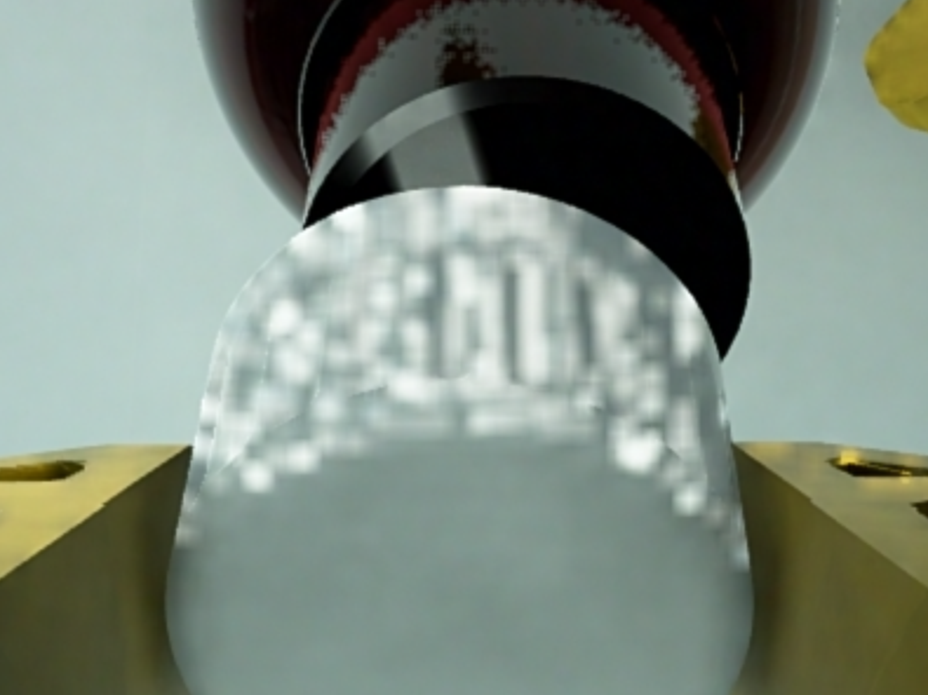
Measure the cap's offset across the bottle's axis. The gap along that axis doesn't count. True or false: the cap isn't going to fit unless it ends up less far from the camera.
True
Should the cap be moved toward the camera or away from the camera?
toward the camera
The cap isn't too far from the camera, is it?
Yes, it is.
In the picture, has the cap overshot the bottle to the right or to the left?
It has overshot to the left.
